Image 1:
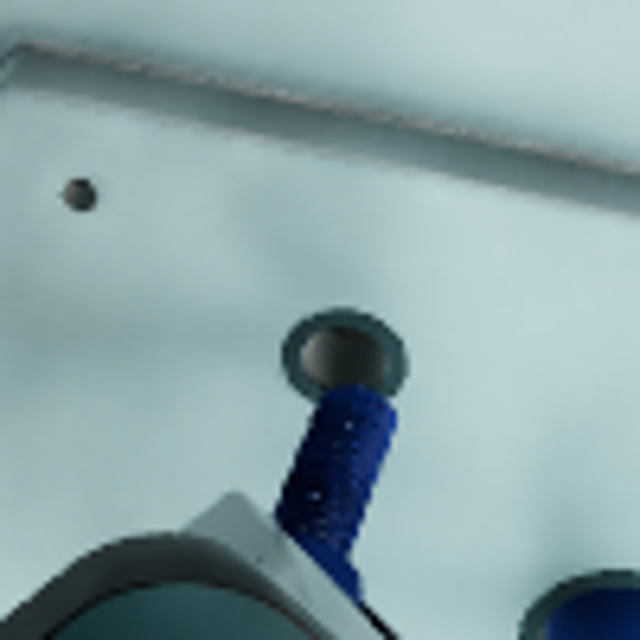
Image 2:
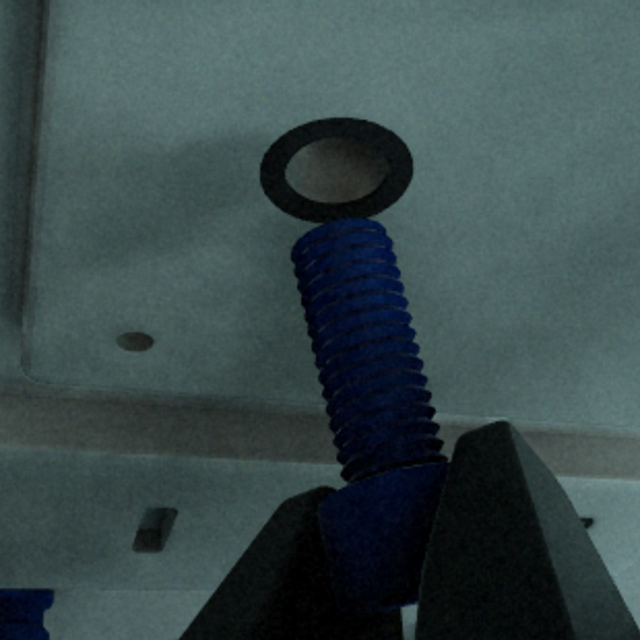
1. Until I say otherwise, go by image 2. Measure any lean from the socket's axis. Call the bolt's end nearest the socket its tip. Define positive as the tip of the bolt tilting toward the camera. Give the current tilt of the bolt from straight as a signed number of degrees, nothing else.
12

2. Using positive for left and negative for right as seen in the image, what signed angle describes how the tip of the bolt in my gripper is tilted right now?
7°

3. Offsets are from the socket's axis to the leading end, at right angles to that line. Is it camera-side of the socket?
Yes.

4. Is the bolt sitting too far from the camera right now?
No

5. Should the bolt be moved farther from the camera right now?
Yes
